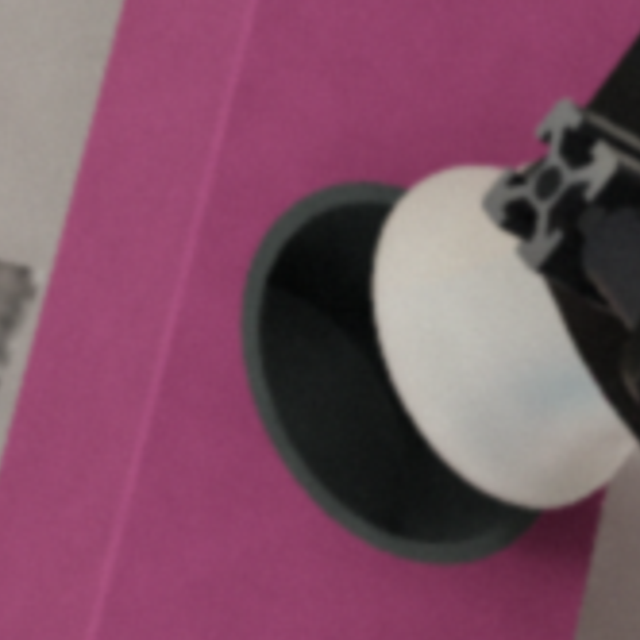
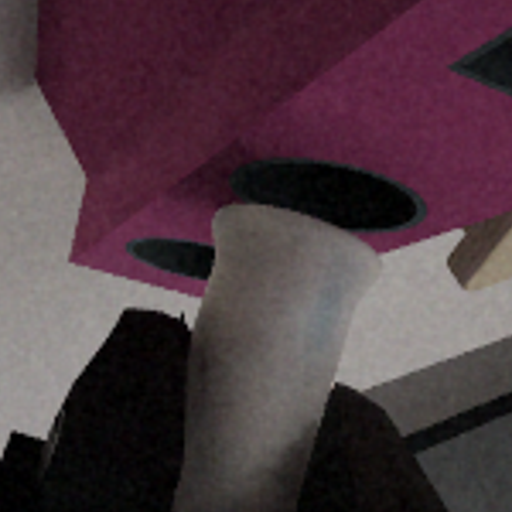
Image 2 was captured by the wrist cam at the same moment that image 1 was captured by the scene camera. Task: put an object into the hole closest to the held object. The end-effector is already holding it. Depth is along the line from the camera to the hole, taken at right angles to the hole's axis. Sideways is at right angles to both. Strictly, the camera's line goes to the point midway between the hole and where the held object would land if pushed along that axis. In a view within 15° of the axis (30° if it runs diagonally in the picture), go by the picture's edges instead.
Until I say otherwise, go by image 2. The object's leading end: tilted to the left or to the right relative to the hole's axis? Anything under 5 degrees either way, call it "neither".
right
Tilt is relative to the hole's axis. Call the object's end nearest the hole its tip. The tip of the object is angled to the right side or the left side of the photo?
It is angled to the right side.
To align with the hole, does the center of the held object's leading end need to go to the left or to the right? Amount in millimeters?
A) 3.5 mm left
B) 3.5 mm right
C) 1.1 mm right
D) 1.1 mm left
B
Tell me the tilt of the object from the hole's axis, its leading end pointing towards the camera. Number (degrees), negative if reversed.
0
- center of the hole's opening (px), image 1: [405, 371]
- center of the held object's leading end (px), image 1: [496, 341]
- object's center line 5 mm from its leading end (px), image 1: [539, 322]
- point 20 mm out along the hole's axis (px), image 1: [554, 292]
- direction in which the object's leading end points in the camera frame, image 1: [-0.61, 0.29, 0.74]
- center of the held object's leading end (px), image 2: [299, 240]
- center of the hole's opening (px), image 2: [327, 199]
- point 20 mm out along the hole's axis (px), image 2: [308, 312]
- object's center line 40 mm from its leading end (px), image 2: [227, 468]
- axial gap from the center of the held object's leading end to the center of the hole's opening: 8.0 mm
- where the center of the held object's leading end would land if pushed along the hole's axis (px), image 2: [307, 196]
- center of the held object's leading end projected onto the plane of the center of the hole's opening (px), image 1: [438, 372]
